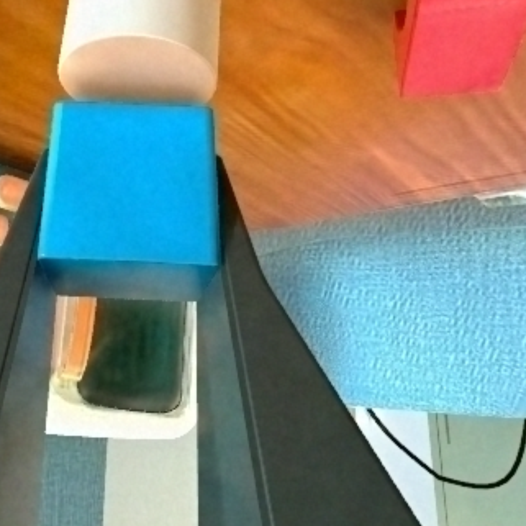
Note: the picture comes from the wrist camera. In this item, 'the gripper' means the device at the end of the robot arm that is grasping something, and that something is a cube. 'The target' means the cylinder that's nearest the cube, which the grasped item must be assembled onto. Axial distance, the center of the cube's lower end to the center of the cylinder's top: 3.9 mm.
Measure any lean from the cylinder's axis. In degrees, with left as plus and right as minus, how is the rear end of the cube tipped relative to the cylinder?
-3°
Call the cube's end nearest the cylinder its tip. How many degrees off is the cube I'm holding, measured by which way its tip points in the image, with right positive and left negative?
-3°
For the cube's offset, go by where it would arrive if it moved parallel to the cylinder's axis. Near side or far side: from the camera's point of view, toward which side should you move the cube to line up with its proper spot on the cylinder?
Near side
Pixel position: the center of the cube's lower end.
(131, 139)
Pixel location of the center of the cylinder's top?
(136, 83)
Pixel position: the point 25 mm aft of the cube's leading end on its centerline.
(127, 261)
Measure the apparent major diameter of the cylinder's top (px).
159 px
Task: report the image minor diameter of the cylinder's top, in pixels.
85 px
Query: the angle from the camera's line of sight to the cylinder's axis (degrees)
58°
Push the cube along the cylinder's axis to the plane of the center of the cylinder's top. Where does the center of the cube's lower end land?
(133, 122)
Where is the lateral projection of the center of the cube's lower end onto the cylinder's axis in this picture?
(134, 102)
